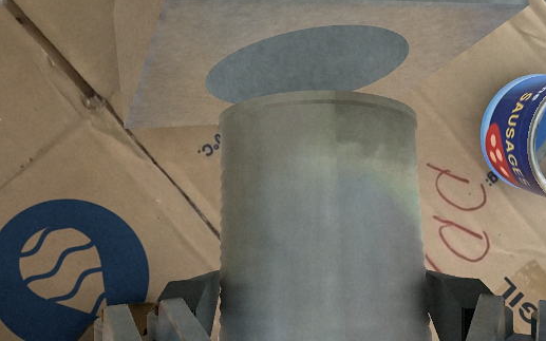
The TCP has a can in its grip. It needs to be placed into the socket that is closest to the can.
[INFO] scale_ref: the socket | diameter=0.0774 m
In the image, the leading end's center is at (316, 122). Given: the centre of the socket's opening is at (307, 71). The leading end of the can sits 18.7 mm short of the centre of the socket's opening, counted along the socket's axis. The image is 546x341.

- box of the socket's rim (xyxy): [205, 24, 409, 106]
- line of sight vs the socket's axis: 69°
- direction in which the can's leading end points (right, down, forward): [0.00, -0.96, 0.28]
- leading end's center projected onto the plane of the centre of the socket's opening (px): (308, 77)
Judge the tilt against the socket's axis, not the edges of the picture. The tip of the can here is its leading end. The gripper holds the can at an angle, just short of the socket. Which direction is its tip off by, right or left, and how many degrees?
Right, 9 degrees
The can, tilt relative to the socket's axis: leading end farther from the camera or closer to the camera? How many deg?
1° farther
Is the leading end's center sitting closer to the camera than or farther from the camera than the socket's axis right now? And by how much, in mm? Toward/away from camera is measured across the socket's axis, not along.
7.1 mm farther
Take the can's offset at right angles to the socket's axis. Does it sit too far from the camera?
Yes.
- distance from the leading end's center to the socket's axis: 7.1 mm
